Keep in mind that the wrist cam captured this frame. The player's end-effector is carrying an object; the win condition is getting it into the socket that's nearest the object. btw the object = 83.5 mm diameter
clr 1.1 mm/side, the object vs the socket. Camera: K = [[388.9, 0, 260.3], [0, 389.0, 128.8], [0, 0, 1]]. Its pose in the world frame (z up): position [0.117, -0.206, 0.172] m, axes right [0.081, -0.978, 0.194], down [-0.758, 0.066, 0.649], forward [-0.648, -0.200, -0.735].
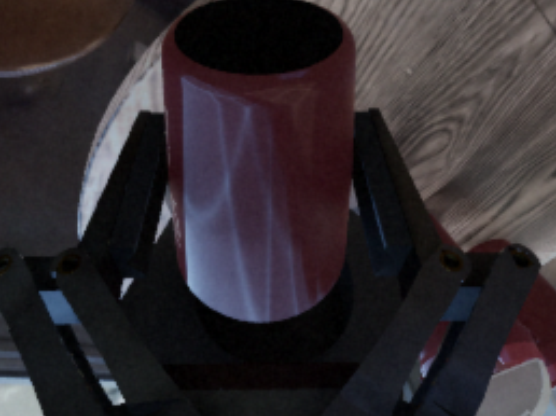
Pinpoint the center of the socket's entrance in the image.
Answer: (273, 277)
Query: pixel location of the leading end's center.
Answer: (260, 236)
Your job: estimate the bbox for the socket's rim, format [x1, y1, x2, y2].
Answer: [191, 212, 354, 367]
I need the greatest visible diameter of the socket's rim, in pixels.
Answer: 164
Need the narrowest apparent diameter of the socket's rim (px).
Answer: 153
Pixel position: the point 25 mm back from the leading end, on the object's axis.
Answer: (260, 205)
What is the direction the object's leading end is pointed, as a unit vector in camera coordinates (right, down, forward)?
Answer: [0.01, 0.75, 0.66]
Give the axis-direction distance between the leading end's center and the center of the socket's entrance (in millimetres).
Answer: 27
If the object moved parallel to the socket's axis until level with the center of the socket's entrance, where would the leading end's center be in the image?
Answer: (258, 264)
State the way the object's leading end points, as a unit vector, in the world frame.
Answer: [-1.00, -0.09, 0.00]
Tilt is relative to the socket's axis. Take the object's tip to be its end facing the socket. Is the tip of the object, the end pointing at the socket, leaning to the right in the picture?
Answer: Yes
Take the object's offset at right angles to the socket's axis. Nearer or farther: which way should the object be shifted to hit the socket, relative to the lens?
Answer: Nearer
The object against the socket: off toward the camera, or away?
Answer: away
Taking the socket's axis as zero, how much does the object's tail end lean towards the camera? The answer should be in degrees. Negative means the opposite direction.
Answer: 1
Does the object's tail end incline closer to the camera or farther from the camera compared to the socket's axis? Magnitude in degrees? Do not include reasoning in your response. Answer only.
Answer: 1° closer
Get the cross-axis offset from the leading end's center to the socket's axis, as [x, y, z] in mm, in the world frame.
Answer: [0.2, -6.1, 8.9]
